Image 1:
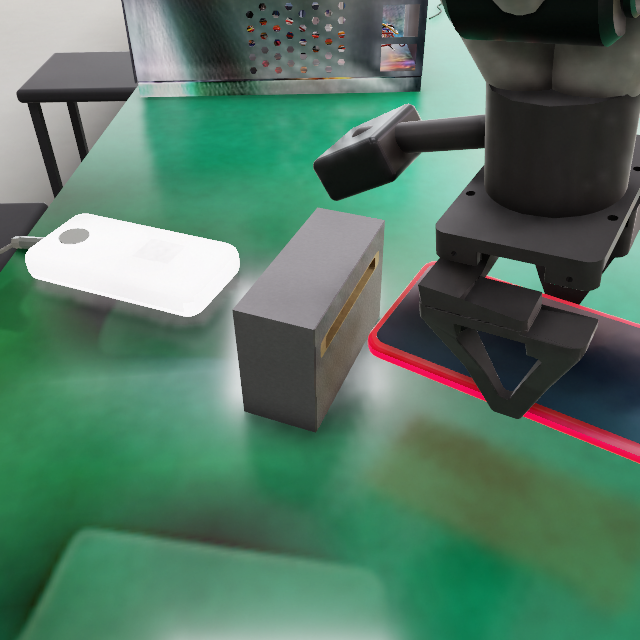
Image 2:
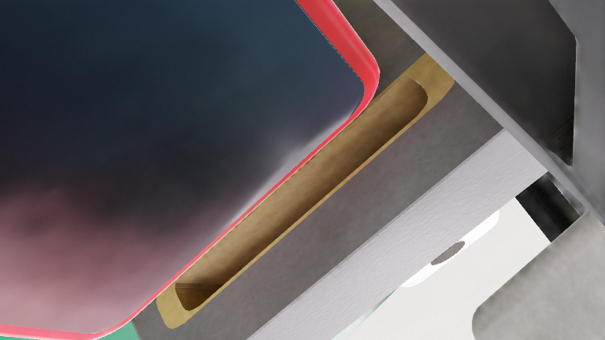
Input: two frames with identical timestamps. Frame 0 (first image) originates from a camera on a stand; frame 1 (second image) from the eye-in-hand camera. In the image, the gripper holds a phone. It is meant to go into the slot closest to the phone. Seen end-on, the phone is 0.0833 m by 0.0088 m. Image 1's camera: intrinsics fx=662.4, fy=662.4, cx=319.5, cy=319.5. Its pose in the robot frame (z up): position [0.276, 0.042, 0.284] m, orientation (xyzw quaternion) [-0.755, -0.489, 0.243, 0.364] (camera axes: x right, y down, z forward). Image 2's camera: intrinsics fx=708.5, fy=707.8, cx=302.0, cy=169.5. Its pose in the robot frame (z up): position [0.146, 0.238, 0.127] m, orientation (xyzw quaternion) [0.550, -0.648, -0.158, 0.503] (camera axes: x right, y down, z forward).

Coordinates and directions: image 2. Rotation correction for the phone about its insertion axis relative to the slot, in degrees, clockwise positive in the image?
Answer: +6

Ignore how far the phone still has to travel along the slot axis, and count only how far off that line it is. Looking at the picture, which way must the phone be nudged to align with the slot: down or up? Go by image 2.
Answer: Up

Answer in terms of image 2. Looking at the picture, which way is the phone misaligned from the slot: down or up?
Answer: Down

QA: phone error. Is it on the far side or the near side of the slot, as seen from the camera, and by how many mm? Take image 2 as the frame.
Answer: Near side, 4.3 mm

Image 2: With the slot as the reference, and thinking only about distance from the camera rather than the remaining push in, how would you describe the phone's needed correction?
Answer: Further from the camera

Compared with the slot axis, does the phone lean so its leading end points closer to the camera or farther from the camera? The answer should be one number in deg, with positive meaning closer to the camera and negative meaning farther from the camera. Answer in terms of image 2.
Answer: -7

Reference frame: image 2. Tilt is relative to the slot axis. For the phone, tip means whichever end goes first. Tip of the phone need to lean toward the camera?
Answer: Yes

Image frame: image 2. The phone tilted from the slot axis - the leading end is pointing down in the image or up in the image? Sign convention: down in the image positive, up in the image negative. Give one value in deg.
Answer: 8

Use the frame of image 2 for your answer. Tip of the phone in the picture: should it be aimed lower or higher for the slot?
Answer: higher
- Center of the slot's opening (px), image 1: (352, 299)
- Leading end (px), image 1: (397, 301)
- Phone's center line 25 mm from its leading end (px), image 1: (438, 315)
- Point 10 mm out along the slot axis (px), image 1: (368, 303)
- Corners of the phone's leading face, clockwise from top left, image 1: (426, 260), (425, 271), (365, 346), (365, 335)
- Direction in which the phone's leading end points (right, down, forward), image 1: [-0.84, -0.33, 0.42]
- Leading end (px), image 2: (234, 207)
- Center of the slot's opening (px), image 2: (291, 201)
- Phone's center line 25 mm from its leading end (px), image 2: (168, 175)
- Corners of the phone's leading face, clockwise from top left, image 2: (103, 304), (354, 77), (377, 102), (119, 334)
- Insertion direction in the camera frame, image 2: [0.53, 0.16, 0.84]
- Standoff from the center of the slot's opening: 26.9 mm
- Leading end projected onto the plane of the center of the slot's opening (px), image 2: (302, 220)
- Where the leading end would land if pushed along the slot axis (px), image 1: (352, 291)

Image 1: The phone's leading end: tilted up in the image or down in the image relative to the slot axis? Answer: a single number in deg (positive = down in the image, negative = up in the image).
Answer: -7

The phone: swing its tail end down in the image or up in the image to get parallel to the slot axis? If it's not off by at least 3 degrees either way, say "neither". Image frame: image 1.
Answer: Up
